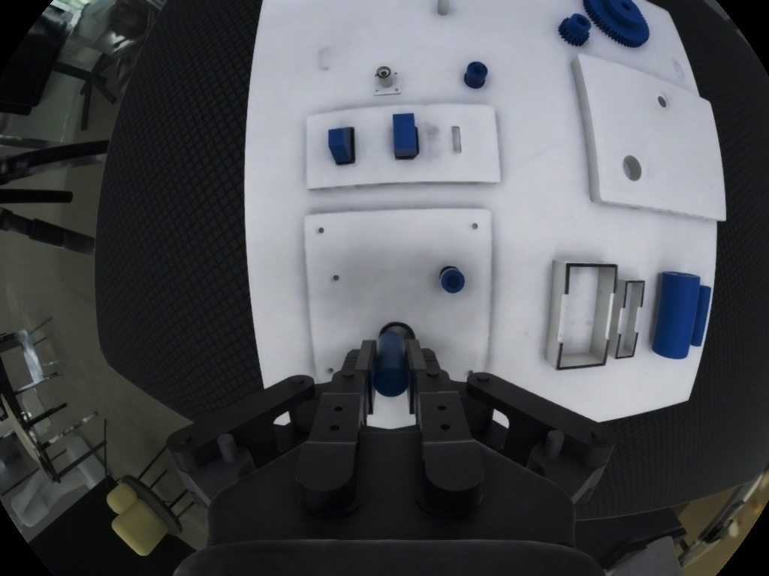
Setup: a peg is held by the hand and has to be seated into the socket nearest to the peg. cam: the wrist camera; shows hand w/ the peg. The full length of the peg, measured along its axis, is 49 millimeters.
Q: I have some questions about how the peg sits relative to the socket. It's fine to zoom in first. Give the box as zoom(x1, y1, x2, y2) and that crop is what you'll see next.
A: zoom(340, 300, 440, 400)
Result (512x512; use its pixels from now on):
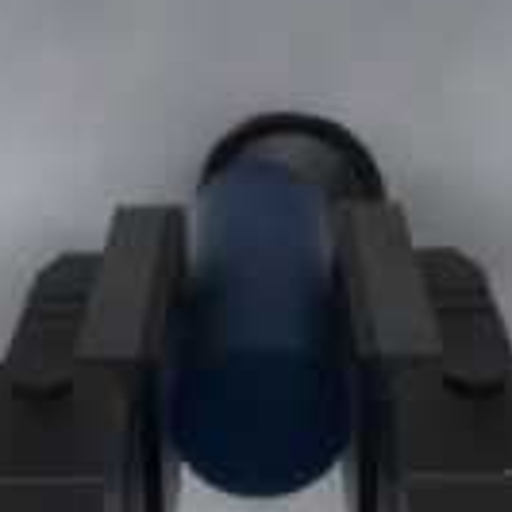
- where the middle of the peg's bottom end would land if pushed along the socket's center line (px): (263, 208)
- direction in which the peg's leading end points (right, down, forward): [0.02, -0.19, 0.98]
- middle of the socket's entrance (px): (290, 202)
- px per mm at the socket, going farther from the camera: 7.9
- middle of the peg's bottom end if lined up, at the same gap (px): (287, 214)
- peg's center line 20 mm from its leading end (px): (260, 291)

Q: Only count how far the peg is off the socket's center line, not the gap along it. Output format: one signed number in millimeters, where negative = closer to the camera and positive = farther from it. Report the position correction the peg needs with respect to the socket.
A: -1.6

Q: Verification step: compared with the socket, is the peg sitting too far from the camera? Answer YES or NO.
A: YES
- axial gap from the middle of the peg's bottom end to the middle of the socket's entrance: 4.4 mm
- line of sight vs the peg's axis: 22°

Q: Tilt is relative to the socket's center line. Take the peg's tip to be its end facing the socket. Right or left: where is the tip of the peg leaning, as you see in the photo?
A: left

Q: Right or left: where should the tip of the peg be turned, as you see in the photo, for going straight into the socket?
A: right
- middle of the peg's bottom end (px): (259, 221)
